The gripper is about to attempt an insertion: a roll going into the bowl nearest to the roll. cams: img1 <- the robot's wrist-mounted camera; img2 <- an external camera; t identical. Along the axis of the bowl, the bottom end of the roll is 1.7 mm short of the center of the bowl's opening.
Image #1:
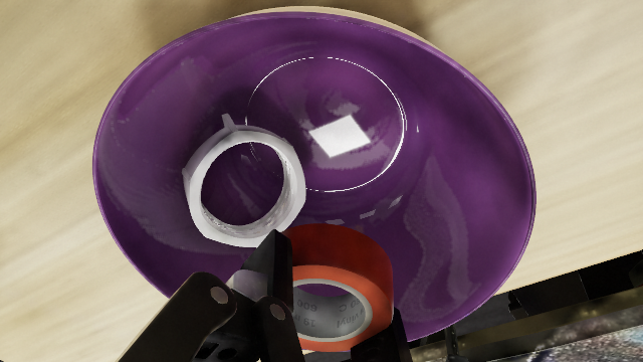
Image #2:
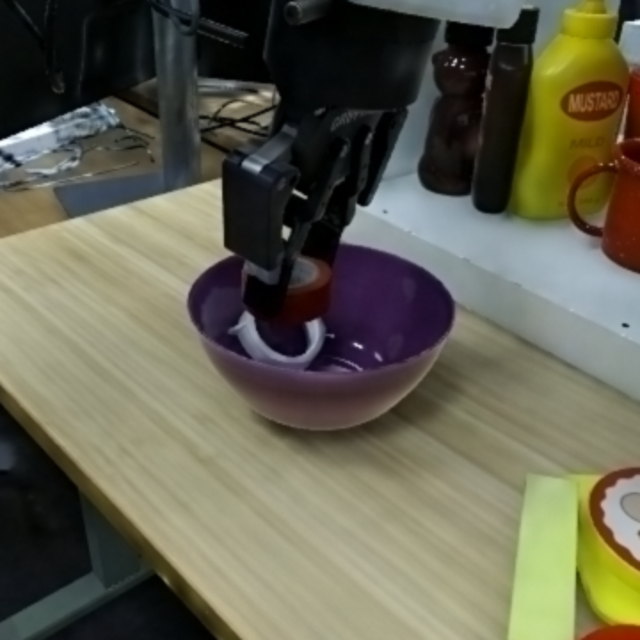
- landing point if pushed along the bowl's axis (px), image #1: [325, 267]
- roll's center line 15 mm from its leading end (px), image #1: [321, 302]
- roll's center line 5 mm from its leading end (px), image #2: [287, 294]
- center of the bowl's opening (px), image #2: [321, 297]
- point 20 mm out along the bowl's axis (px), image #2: [322, 266]
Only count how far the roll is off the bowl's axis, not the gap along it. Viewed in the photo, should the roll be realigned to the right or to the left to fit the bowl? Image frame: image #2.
Right
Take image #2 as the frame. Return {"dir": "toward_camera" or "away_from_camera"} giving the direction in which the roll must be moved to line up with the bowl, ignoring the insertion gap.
{"dir": "away_from_camera"}
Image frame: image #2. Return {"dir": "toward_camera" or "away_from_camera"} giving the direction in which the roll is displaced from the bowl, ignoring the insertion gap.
{"dir": "toward_camera"}
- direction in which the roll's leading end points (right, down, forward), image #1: [0.09, -0.63, 0.77]
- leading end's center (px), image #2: [287, 301]
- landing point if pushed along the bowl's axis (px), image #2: [287, 304]
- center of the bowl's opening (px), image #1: [307, 226]
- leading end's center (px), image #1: [325, 270]
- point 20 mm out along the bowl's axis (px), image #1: [300, 268]
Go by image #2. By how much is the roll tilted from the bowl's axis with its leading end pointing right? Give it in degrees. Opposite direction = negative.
1
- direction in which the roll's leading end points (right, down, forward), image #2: [-0.01, 0.87, 0.50]
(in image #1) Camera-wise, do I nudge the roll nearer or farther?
nearer
